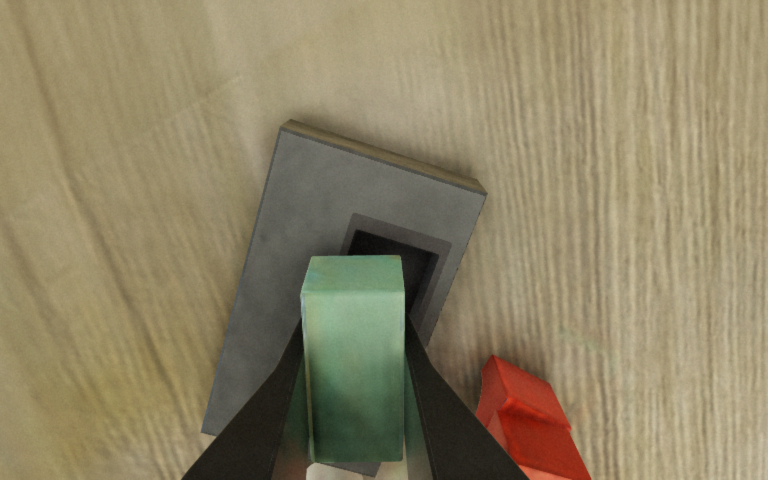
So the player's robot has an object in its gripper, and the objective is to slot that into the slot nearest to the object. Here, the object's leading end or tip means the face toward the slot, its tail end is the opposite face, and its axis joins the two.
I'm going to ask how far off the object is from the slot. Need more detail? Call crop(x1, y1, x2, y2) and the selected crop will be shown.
crop(250, 140, 550, 440)
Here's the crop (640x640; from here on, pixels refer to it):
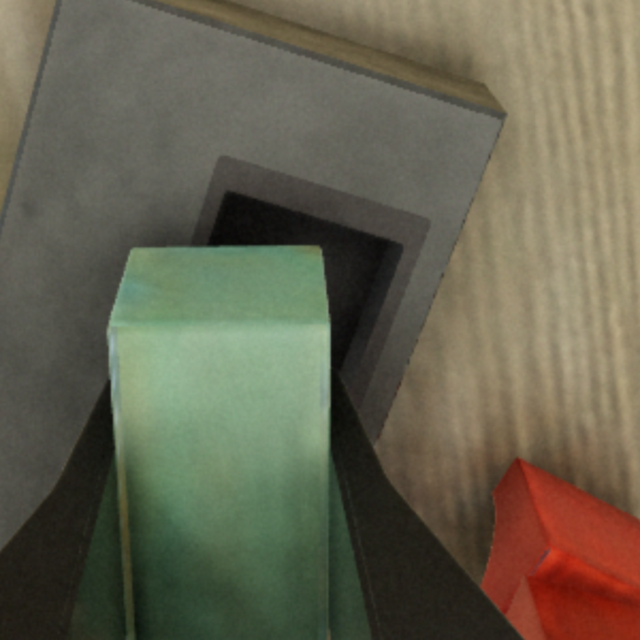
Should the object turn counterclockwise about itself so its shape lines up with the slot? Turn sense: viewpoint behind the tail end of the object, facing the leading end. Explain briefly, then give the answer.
Across its leading end, its midline runs from (139, 418) to (321, 416)
Matched to the slot, that would run from (142, 392) to (316, 441)
So it's rolled about 18° counterclockwise
Answer: no
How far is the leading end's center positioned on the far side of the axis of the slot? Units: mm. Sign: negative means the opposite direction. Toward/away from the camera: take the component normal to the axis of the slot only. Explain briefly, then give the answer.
Leading end at (230, 417), slot at (259, 380)
Gap along the axis ≈ 9.0 mm
Pushed straight in, it lands at (232, 391)
Its miss has a component of 13.3 px to the far side
Scale that way ≈ 5.26 px/mm
Offset = 13.3 / 5.26 = 2.5 mm
Answer: 2.5
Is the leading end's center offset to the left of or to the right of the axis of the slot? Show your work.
Leading end at (230, 417), slot at (259, 380)
Gap along the axis ≈ 9.0 mm
Pushed straight in, it lands at (232, 391)
Its miss has a component of 25.4 px left
Scale that way ≈ 5.86 px/mm
Offset = 25.4 / 5.86 = 4.3 mm
Answer: left
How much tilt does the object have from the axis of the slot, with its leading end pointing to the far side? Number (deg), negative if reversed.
-1
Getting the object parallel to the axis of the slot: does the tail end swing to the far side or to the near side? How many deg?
1° to the near side
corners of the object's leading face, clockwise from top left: (130, 245), (322, 243), (320, 571), (148, 574)
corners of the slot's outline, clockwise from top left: (225, 189), (405, 244), (288, 550), (123, 505)
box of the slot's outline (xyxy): [123, 189, 405, 550]
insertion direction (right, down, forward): [0.00, -0.32, 0.95]
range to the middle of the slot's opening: 20.0 cm
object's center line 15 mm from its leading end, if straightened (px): (226, 465)
